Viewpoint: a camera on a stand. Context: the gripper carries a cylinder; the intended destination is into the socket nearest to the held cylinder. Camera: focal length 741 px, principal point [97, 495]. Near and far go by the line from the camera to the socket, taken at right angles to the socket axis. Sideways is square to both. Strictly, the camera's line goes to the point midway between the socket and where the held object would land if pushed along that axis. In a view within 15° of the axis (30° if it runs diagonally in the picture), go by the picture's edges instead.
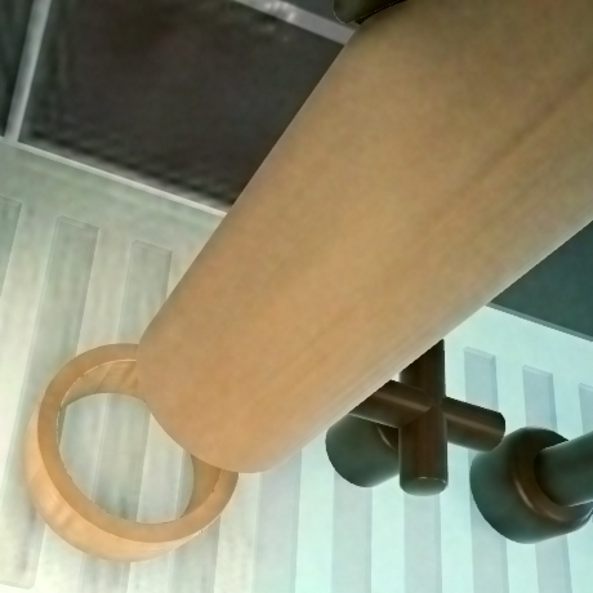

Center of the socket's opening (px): [142, 438]
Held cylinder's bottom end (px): [222, 387]
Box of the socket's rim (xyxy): [58, 360, 222, 522]
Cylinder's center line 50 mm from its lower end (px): [491, 103]
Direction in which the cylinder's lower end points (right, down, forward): [-0.37, 0.42, 0.83]
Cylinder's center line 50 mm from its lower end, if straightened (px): [463, 139]
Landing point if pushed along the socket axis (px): [155, 456]

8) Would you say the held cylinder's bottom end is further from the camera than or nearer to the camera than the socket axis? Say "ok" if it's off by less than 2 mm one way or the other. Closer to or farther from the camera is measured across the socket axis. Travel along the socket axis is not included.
ok

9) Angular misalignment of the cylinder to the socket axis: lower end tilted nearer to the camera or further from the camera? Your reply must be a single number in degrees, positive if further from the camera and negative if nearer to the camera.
-9

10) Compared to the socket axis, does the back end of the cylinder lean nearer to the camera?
No
